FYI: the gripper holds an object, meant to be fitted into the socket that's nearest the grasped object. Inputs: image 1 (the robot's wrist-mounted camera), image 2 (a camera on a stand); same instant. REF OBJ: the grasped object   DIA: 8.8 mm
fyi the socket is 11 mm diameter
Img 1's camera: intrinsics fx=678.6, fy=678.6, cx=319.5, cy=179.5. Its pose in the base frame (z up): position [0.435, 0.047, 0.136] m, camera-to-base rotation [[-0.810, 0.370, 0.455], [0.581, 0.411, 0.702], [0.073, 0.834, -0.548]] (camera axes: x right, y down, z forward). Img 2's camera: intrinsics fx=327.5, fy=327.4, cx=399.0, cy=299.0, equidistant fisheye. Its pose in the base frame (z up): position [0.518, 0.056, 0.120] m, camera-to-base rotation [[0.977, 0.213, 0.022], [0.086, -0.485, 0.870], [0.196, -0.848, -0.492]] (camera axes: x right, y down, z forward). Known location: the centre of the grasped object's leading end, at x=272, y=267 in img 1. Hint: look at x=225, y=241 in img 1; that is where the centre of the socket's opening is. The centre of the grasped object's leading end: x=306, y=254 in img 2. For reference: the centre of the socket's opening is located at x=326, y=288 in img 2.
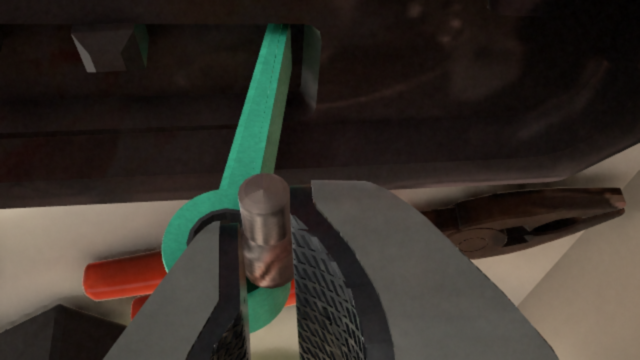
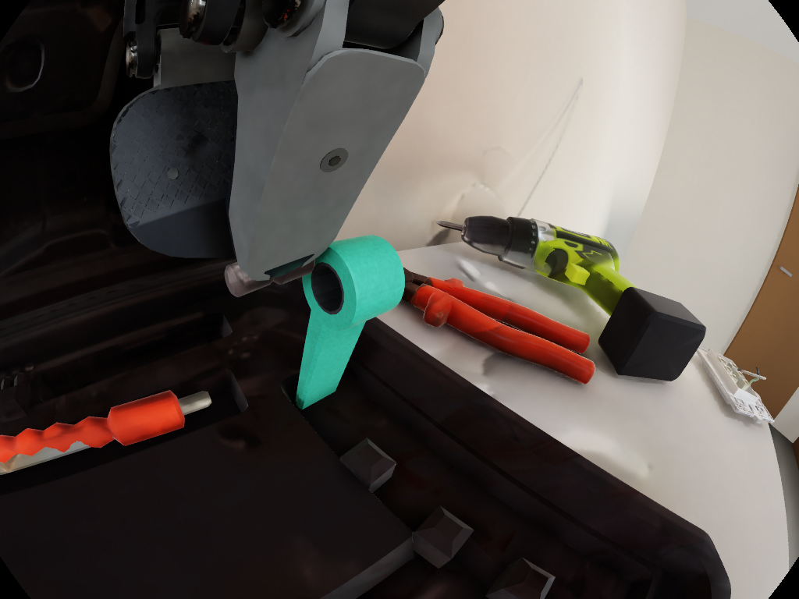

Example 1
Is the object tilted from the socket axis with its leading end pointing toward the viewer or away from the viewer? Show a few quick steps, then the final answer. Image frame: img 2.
Leading end at x=306, y=254
20 mm back along its center line: x=230, y=282
If it were straight, that would be at x=229, y=273
The difference has a component of 1.5 px away from the viewer
At about 1.51 px/mm, that's 1.5 / 1.51 = 1.0 mm
Its tail end leans asin(1.0 / 20) = 3° that way, so its leading end points toward the viewer
Answer: toward
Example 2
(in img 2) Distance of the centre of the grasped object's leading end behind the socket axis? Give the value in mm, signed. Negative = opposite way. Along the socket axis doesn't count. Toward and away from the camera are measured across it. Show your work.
Img 2: leading end at x=306, y=254, socket at x=326, y=288
Img 1: leading end at x=272, y=267, socket at x=225, y=241
Let g be the gap along the axis, d the offset away from img 2's camera, and s the offset downward in img 2
s ≈ -8.9 mm
In img 2 it looks 2.2 mm out along the axis: 0.83 g + 0.56 d + 0.04 s = 2.2
In img 1 it looks 6.3 mm across the axis (right is positive): 0.93 d - 0.37 s = 6.3
Solving: g = 0.9 mm, d = 3.2 mm
Answer: 3.2
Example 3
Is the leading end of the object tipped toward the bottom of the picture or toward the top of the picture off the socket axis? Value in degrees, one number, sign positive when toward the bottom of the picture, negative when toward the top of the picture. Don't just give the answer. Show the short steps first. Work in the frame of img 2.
Leading end at x=306, y=254
20 mm back along its center line: x=230, y=282
If it were straight, that would be at x=229, y=273
The difference has a component of 8.1 px toward the bottom of the picture
At about 4.8 px/mm, that's 8.1 / 4.8 = 1.7 mm
Its tail end leans asin(1.7 / 20) = 5° that way, so its leading end points toward the top of the picture
Answer: -5
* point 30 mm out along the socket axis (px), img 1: x=199, y=130
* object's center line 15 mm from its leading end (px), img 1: x=265, y=212
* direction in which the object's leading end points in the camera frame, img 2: [0.66, -0.35, 0.67]
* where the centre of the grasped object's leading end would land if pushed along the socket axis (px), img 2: x=309, y=254
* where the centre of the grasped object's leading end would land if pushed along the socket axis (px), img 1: x=272, y=269
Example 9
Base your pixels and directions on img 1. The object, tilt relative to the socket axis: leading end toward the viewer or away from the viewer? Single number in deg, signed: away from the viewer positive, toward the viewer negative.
-6
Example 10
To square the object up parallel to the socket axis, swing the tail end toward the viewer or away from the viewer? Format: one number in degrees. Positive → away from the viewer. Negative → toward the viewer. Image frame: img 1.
-6
